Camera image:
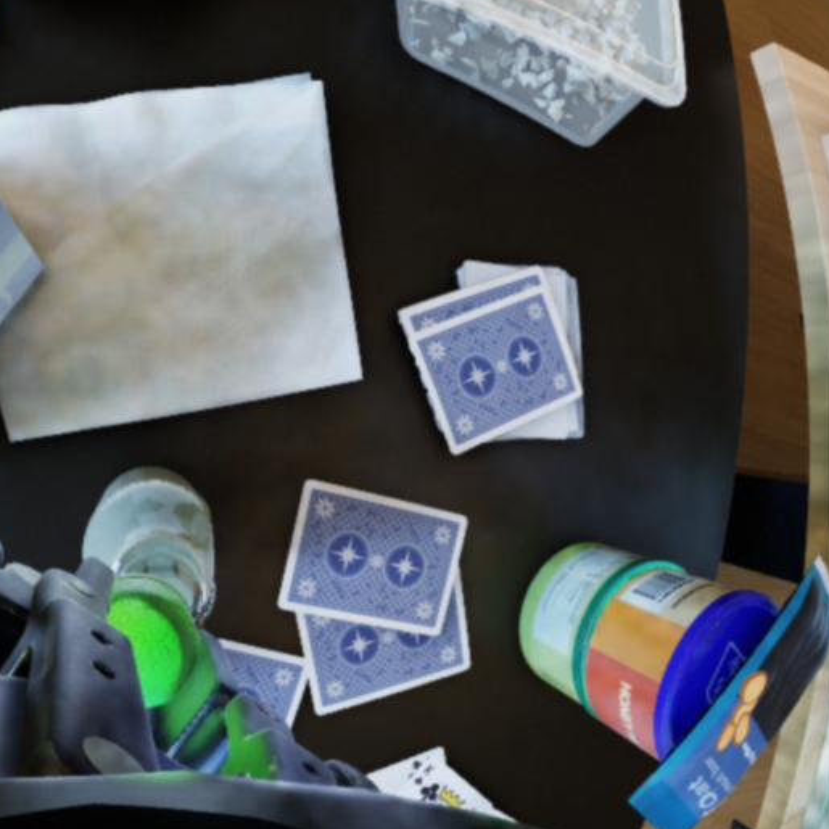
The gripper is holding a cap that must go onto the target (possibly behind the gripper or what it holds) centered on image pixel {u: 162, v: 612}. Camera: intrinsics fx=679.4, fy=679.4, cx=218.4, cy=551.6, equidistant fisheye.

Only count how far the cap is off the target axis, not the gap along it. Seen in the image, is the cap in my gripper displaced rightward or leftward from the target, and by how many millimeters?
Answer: Leftward, 6.2 mm

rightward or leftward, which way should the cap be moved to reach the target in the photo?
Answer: rightward

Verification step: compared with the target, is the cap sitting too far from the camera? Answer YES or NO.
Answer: YES

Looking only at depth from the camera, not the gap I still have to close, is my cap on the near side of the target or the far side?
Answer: It's on the far side.

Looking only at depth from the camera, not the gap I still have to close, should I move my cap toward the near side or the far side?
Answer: Toward the near side.
